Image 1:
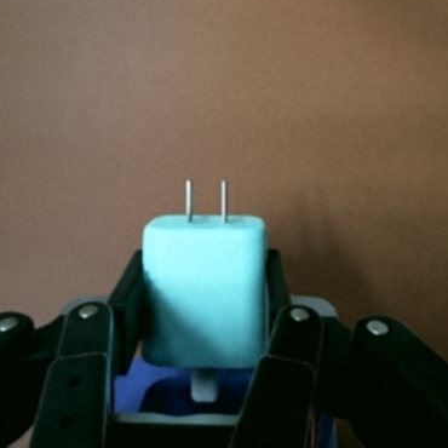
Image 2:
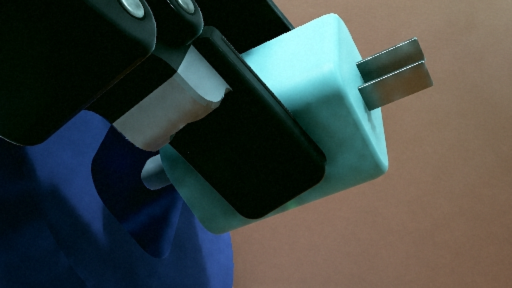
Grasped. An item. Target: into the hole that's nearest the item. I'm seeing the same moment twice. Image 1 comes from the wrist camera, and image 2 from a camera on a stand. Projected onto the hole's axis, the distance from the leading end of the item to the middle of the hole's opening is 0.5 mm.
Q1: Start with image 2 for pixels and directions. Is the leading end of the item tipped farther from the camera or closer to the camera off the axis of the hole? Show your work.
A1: Leading end at (146, 176)
50 mm back along its center line: (322, 103)
If it were straight, that would be at (317, 87)
The difference has a component of 1.6 px closer to the camera
At about 0.72 px/mm, that's 1.6 / 0.72 = 2.2 mm
Its rear end leans asin(2.2 / 50) = 3° that way, so its leading end points farther from the camera
Answer: Farther
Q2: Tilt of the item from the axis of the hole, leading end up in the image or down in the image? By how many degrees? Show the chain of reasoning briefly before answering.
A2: Leading end at (146, 176)
50 mm back along its center line: (322, 103)
If it were straight, that would be at (317, 87)
The difference has a component of 16.3 px down in the image
At about 4.29 px/mm, that's 16.3 / 4.29 = 3.8 mm
Its rear end leans asin(3.8 / 50) = 4° that way, so its leading end points up in the image
Answer: Up, 4 degrees
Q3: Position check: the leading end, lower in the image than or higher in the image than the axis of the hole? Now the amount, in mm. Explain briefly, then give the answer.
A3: Leading end at (146, 176), hole at (144, 176)
Gap along the axis ≈ 0.5 mm
Pushed straight in, it lands at (145, 177)
Its miss has a component of 1.3 px down in the image
Scale that way ≈ 3.87 px/mm
Offset = 1.3 / 3.87 = 0.3 mm
Answer: Lower, 0.3 mm
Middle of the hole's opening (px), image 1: (204, 401)
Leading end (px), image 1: (204, 399)
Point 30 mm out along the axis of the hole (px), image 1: (199, 312)
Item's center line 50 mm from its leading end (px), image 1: (206, 249)
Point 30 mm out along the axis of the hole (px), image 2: (242, 124)
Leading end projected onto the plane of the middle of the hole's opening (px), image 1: (205, 400)
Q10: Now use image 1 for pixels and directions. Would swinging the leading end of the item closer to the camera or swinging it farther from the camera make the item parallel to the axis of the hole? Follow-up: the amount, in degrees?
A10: Farther, 3 degrees
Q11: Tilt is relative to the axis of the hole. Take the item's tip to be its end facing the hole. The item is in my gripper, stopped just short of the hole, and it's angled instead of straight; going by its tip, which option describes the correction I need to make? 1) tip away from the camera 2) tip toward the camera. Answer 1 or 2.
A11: 1
